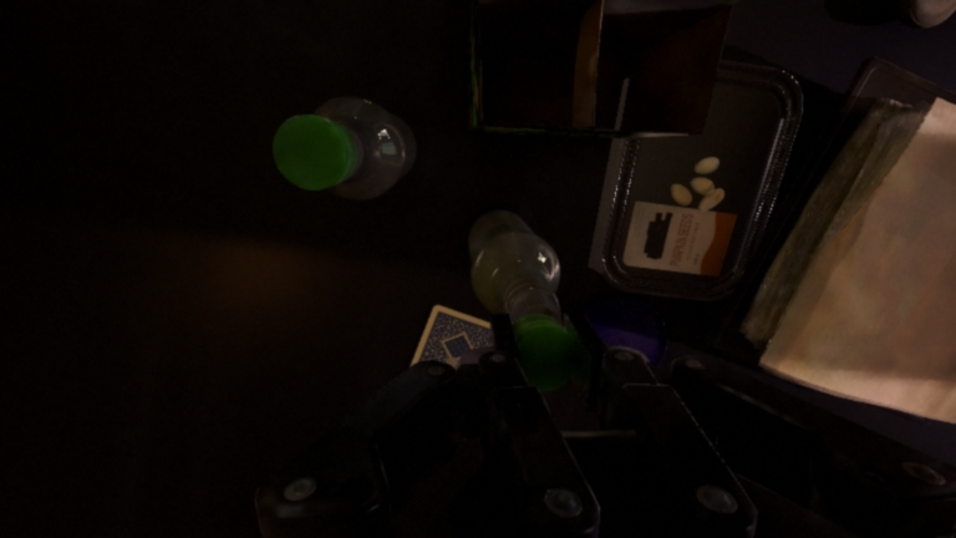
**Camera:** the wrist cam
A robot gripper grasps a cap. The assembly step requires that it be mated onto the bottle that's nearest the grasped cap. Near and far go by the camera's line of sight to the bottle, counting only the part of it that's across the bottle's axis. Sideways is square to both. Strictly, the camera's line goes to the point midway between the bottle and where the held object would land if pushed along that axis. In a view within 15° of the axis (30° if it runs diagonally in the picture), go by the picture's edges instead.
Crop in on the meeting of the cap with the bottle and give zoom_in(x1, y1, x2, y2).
zoom_in(490, 270, 620, 400)
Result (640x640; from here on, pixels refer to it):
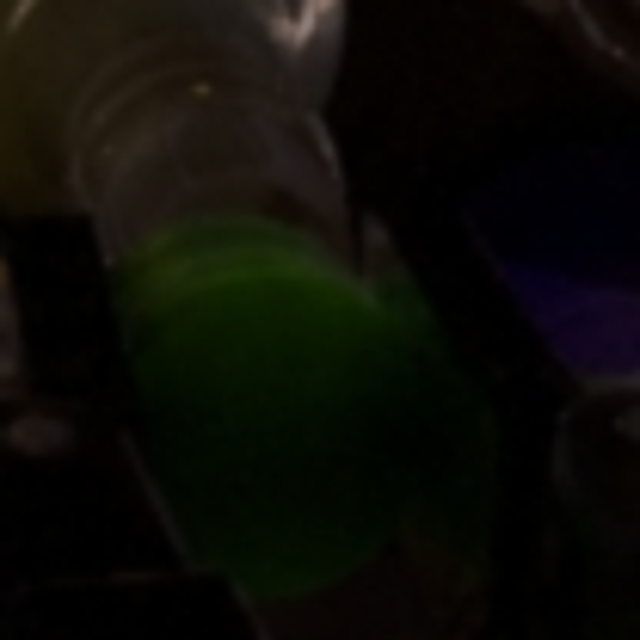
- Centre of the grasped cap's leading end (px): [224, 363]
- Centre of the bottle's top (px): [242, 275]
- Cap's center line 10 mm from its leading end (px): [247, 405]
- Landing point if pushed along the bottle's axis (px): [214, 337]
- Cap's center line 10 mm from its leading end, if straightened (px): [249, 423]
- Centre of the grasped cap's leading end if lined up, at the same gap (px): [253, 299]

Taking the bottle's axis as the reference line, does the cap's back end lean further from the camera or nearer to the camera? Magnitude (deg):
8 degrees nearer

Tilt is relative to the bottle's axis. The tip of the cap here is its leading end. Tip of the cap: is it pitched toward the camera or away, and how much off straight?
Away, 8°

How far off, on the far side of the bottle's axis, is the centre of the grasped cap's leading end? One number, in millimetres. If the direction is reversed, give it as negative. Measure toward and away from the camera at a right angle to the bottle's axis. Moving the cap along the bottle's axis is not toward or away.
4

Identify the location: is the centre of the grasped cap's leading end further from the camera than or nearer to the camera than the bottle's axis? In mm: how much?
4 mm further
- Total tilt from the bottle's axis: 8 degrees
